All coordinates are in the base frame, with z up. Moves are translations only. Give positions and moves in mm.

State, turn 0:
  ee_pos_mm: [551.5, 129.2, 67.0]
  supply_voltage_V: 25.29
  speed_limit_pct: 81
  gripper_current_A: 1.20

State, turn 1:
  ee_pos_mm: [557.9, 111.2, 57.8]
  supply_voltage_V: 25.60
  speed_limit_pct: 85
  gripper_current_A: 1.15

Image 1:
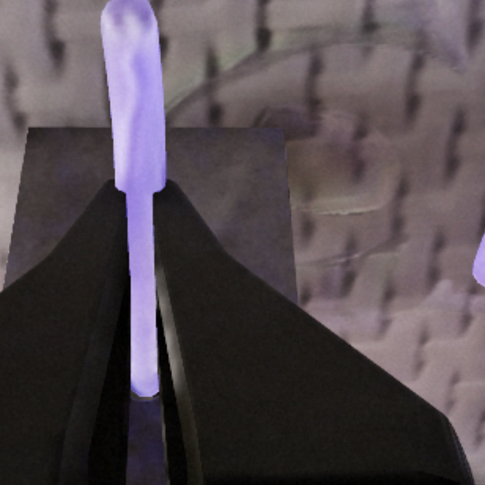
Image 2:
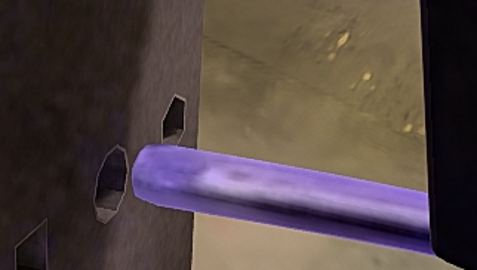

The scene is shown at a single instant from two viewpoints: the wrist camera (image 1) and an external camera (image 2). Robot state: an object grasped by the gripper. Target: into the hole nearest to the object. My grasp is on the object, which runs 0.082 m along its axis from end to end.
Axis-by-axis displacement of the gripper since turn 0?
[6.4, -18.0, -9.2]
